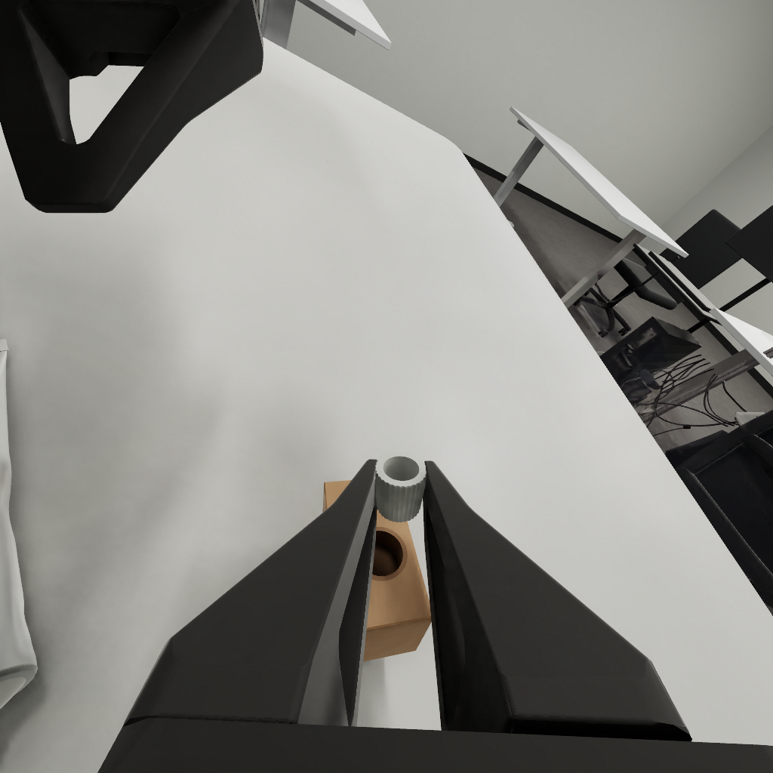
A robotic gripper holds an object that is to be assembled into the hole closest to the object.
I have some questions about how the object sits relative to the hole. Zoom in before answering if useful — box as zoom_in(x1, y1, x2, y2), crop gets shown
zoom_in(310, 420, 500, 610)
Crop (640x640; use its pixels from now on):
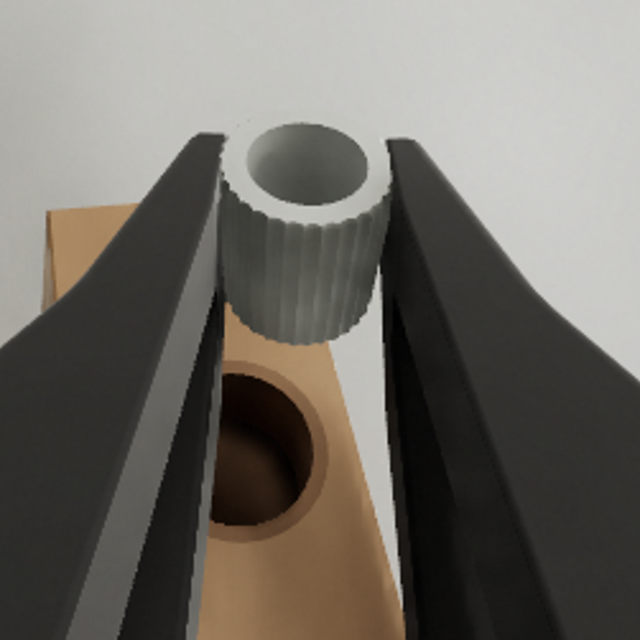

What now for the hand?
Tilt the object's back end 7° right and 7° toward the camera, pivoting on its leading end. Shift the object 2 mm left and 4 mm toward the camera. Then slide it straight in.

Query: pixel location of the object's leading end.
[296, 291]

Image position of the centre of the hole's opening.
[236, 445]

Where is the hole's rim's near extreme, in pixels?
[216, 522]

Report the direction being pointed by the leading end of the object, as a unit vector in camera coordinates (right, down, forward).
[-0.04, 0.88, 0.47]

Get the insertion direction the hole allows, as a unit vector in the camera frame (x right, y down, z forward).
[-0.14, 0.79, 0.60]

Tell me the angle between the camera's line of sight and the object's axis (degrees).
43

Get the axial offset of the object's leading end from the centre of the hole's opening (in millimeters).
24

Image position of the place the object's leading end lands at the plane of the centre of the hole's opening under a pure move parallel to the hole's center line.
[262, 420]

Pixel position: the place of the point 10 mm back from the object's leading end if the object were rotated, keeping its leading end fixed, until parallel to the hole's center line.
[314, 226]
